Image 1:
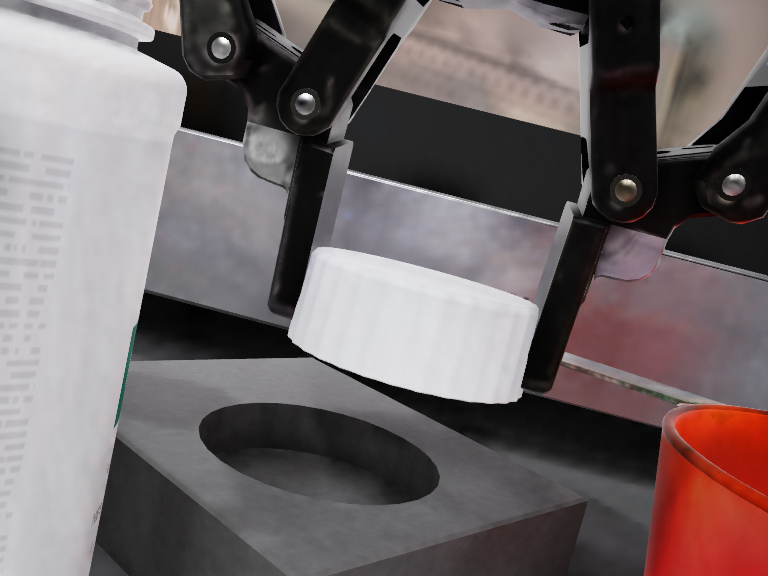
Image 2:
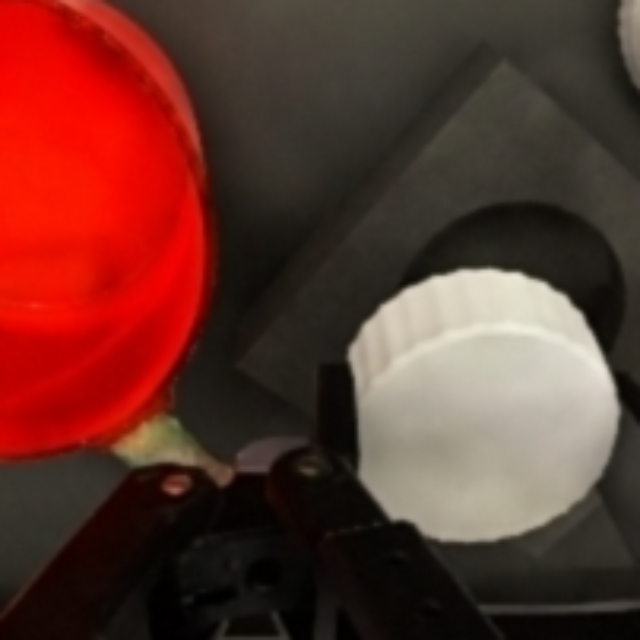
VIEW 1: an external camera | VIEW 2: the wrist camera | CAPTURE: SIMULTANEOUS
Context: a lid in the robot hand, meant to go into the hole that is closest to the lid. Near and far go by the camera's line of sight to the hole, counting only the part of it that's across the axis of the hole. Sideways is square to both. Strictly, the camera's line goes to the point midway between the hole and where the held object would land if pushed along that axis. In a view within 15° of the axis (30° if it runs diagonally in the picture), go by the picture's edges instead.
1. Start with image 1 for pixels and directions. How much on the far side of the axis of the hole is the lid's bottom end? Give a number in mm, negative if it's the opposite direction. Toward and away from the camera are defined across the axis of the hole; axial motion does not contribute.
3
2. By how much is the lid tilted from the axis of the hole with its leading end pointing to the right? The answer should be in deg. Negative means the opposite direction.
-1
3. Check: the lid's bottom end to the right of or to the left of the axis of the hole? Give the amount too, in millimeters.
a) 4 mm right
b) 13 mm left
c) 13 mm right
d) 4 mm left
c
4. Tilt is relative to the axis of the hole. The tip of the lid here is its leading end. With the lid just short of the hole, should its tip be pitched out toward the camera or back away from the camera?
Back away from the camera
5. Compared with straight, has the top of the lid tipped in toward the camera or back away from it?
It has tipped 3 degrees back away from the camera.
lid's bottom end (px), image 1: [404, 362]
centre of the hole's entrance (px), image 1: [321, 447]
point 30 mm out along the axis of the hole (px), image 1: [352, 314]
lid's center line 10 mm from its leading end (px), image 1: [416, 318]
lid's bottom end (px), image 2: [471, 384]
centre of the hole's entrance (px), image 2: [512, 314]
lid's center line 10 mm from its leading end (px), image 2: [479, 415]
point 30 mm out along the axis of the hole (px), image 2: [547, 388]
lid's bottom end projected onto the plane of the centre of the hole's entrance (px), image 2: [453, 331]
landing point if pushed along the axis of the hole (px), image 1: [380, 456]
